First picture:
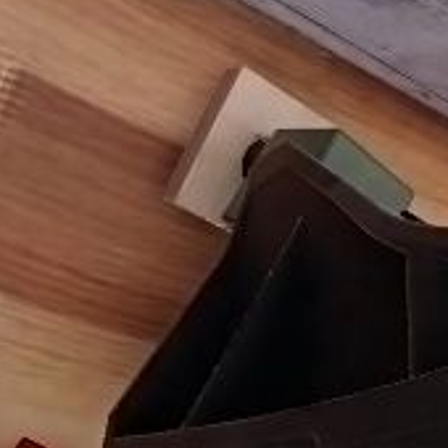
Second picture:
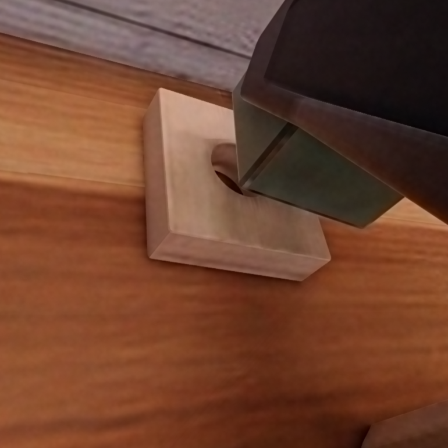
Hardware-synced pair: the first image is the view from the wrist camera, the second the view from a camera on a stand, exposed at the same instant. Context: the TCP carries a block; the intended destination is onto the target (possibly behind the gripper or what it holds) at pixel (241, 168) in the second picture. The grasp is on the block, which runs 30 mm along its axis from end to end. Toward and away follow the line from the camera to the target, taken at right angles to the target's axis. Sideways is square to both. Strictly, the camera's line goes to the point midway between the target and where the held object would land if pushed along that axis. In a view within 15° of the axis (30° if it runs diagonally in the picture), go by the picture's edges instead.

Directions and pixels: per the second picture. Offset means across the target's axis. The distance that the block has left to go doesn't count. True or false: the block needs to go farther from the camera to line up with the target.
True
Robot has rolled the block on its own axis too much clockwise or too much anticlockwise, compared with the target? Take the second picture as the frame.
clockwise
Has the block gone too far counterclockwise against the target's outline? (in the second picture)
No
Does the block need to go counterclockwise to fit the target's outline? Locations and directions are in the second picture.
Yes
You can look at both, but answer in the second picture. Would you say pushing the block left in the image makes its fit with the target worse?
No
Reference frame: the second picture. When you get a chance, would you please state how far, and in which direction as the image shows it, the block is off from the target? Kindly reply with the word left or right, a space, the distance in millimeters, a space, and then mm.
right 7.1 mm
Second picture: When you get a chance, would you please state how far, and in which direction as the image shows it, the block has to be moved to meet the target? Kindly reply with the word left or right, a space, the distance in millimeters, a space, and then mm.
left 7.1 mm
